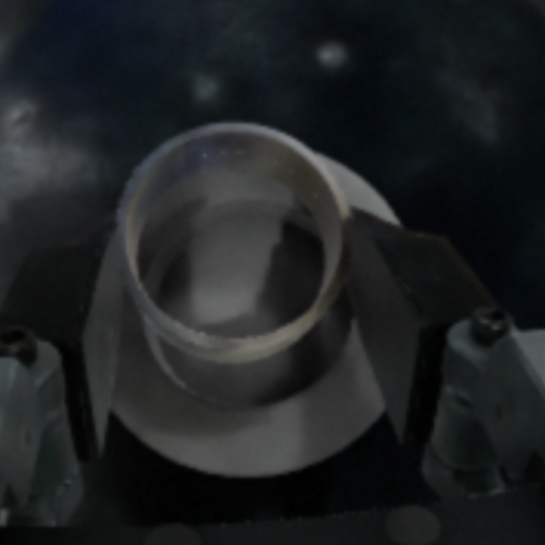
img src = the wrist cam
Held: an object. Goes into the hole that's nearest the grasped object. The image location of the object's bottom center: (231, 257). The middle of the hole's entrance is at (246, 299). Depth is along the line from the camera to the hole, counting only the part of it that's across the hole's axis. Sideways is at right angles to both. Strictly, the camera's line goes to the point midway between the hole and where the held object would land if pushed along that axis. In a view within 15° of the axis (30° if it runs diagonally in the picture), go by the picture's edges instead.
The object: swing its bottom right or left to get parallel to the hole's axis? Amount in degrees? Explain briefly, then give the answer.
Bottom at (231, 257)
10 mm back along its center line: (232, 244)
If it were straight, that would be at (223, 243)
The difference has a component of 7.3 px right
At about 5.15 px/mm, that's 7.3 / 5.15 = 1.4 mm
Its upper end leans asin(1.4 / 10) = 8° that way, so its bottom points left
Answer: Right, 8 degrees

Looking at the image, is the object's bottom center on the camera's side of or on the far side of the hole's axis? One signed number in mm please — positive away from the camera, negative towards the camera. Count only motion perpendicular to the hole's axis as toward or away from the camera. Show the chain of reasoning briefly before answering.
Bottom at (231, 257), hole at (246, 299)
Gap along the axis ≈ 5.7 mm
Pushed straight in, it lands at (234, 265)
Its miss has a component of 35.8 px away from the camera
Scale that way ≈ 4.47 px/mm
Offset = 35.8 / 4.47 = 8.0 mm
Answer: 8.0

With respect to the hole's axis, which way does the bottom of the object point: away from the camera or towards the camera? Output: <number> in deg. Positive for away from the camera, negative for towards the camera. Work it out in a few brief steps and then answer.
Bottom at (231, 257)
10 mm back along its center line: (232, 244)
If it were straight, that would be at (223, 243)
The difference has a component of 5.0 px towards the camera
At about 4.84 px/mm, that's 5.0 / 4.84 = 1.0 mm
Its upper end leans asin(1.0 / 10) = 6° that way, so its bottom points away from the camera
Answer: 6
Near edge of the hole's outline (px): (296, 395)
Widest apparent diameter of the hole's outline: 214 px
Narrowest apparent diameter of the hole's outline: 205 px
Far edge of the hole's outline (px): (199, 211)
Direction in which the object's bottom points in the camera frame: [0.03, 0.33, 0.95]
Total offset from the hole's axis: 8.1 mm
